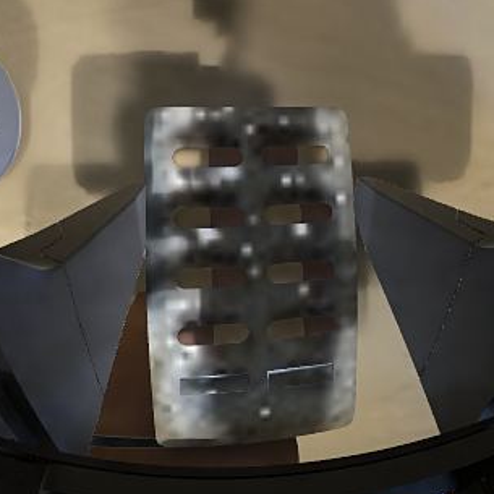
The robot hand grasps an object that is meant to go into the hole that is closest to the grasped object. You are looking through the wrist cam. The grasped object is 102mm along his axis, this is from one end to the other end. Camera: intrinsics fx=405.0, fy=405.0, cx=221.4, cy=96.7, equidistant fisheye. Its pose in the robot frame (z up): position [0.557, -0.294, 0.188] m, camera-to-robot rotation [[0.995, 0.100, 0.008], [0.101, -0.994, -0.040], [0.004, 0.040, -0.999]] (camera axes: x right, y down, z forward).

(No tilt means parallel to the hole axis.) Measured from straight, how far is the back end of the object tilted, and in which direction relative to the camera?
18°, away from the camera
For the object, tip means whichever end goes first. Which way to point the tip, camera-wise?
Away from the camera.
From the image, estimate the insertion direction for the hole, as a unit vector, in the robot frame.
[0.14, -0.99, 0.00]
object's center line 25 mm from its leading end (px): [257, 371]
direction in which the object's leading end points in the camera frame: [0.03, 0.96, -0.27]
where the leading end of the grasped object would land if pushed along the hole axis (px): [258, 445]
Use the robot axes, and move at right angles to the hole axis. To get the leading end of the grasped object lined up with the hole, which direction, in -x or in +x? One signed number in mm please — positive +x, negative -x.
-37.3
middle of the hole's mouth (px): [132, 444]
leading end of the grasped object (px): [258, 441]
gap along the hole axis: 2.1 mm
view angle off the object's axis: 57°
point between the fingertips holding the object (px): [250, 200]
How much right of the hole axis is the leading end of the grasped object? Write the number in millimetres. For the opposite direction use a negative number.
37.3
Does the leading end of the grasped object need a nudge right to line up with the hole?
no
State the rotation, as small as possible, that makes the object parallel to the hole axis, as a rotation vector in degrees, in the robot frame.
[18, 2, 0]
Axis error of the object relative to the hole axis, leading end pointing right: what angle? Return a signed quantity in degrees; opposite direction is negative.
-3
